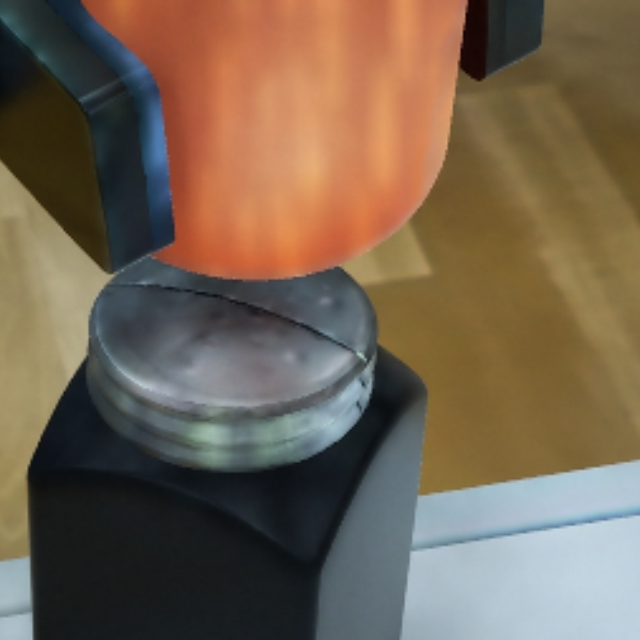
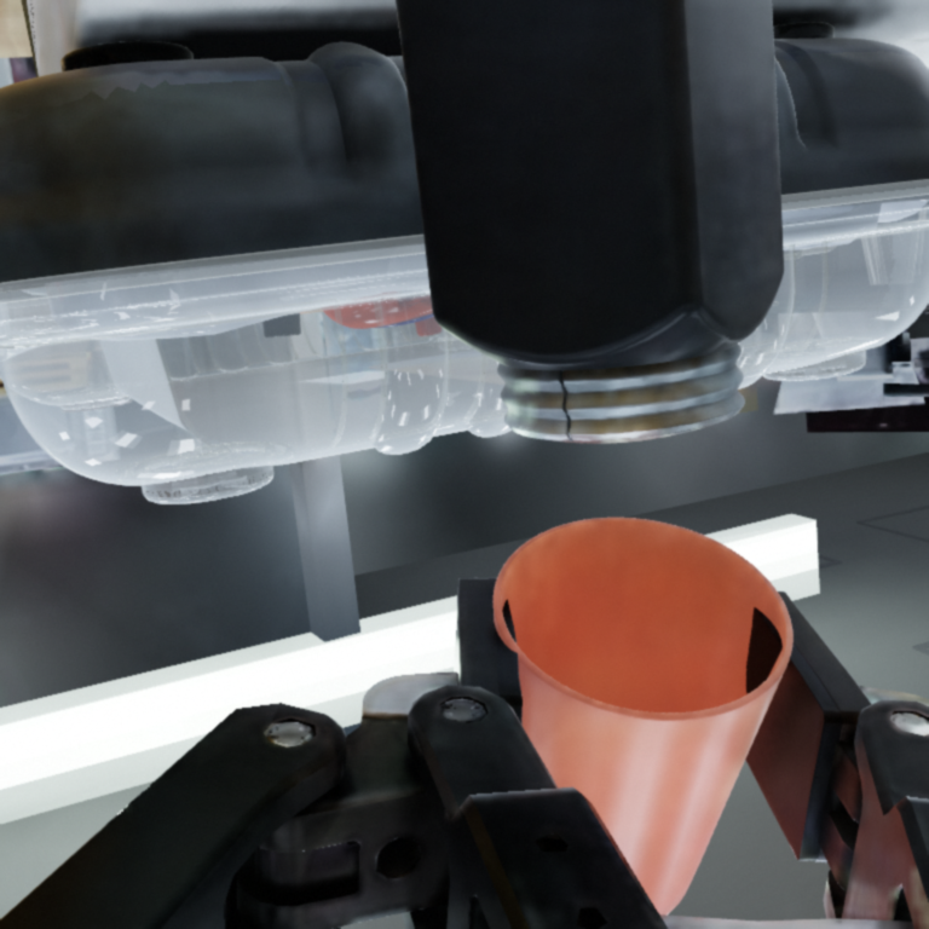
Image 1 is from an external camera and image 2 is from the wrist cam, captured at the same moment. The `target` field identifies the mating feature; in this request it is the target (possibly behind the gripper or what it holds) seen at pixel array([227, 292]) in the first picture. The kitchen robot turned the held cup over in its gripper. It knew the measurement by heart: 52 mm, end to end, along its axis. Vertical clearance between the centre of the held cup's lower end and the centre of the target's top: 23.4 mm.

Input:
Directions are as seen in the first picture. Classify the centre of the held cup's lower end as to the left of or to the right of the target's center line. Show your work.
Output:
Leading end at (242, 107), target at (227, 292)
Gap along the axis ≈ 23.4 mm
Pushed straight on, it lands at (241, 298)
Its miss has a component of 14.5 px right
Scale that way ≈ 9.45 px/mm
Offset = 14.5 / 9.45 = 1.5 mm
=> Right

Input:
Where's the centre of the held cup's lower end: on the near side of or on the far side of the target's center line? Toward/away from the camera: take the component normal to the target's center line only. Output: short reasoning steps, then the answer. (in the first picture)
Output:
The first picture: leading end at (242, 107), target at (227, 292)
The second picture: leading end at (642, 603), target at (626, 436)
Let g be the gap along the axis, d the offset away from the first picture's camera, and s the offset to the right in the first picture
s ≈ 1.5 mm
In the first picture it looks 18.3 mm out along the axis: 0.81 g + 0.59 d = 18.3
In the second picture it looks 0.4 mm across the axis (right is positive): 0.67 d + 0.74 s = 0.4
Solving: g = 23.4 mm, d = -1.1 mm
=> Near side

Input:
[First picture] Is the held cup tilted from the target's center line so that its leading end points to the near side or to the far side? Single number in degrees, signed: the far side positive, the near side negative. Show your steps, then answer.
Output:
If it were straight, the held cup would be seen about 59° from end-on
It's seen about 35° from end-on
Its back end leans 59 - 35 = 24° to the near side, so its leading end points to the far side
=> 24

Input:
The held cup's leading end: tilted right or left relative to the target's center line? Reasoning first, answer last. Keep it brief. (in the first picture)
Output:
Leading end at (242, 107)
10 mm back along its center line: (253, 47)
If it were straight, that would be at (243, 18)
The difference has a component of 10.5 px right
At about 10.42 px/mm, that's 10.5 / 10.42 = 1.0 mm
Its back end leans asin(1.0 / 10) = 6° that way, so its leading end points left
=> Left

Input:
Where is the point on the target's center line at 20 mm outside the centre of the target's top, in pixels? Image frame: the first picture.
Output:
(227, 131)

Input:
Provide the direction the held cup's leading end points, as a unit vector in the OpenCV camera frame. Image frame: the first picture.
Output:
[-0.01, 0.45, 0.89]

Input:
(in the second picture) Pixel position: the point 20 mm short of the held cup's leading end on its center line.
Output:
(623, 709)

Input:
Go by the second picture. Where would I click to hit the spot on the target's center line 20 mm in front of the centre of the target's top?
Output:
(638, 583)

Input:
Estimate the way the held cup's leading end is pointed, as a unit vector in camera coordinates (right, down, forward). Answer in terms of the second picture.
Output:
[0.05, -0.83, -0.55]

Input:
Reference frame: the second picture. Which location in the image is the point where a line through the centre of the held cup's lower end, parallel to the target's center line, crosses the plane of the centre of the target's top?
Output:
(629, 433)
